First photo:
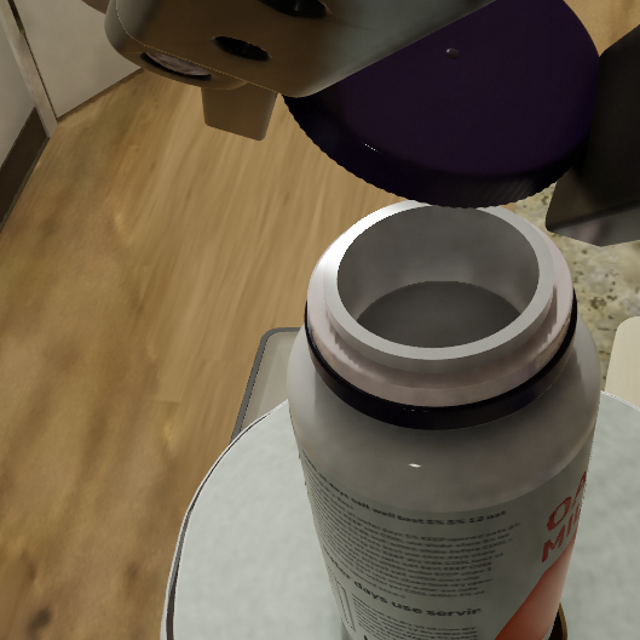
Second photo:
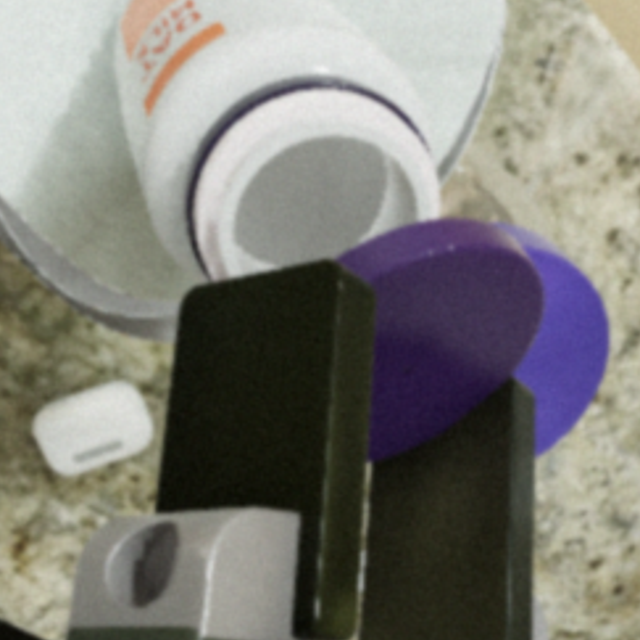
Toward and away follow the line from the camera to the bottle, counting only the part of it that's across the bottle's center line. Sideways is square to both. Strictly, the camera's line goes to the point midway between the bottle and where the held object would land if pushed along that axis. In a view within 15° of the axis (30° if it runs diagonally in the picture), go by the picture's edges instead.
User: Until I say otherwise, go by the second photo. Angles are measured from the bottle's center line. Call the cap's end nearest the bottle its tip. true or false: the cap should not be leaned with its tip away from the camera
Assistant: false
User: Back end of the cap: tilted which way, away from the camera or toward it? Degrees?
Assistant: Away from the camera, 22°
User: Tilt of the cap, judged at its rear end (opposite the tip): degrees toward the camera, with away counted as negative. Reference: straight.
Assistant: -22°
